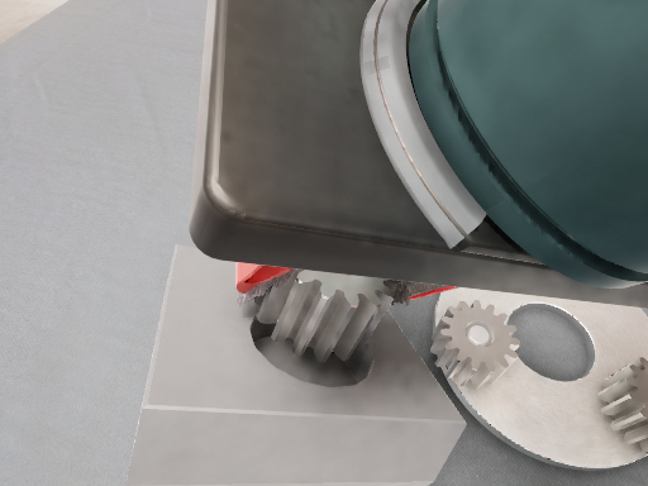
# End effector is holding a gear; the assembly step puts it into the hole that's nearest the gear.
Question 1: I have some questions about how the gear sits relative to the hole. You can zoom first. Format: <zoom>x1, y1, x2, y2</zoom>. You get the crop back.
<zoom>130, 210, 370, 450</zoom>
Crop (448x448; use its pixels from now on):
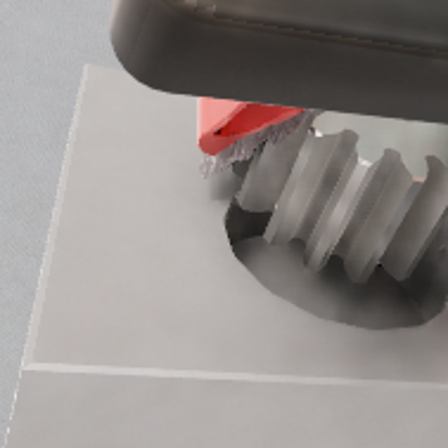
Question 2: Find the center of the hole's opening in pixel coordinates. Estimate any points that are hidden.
(342, 242)
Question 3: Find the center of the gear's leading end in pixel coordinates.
(340, 192)
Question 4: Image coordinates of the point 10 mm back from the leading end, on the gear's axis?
(359, 154)
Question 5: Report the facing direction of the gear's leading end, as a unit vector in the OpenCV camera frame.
[-0.36, 0.78, 0.52]
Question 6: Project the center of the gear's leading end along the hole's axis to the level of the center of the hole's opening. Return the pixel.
(326, 231)
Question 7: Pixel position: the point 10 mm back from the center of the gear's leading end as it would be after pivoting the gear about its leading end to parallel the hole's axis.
(357, 147)
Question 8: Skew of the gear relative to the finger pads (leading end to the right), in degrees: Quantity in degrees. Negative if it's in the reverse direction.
-0.2
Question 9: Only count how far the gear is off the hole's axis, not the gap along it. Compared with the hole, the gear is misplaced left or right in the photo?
Left
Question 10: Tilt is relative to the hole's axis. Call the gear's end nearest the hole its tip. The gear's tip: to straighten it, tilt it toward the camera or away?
Toward, by 11.9°.
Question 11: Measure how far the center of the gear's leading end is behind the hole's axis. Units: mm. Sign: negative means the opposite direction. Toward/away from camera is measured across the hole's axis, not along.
1.5
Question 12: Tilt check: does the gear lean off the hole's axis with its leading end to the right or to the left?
Left
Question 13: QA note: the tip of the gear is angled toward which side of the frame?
Left
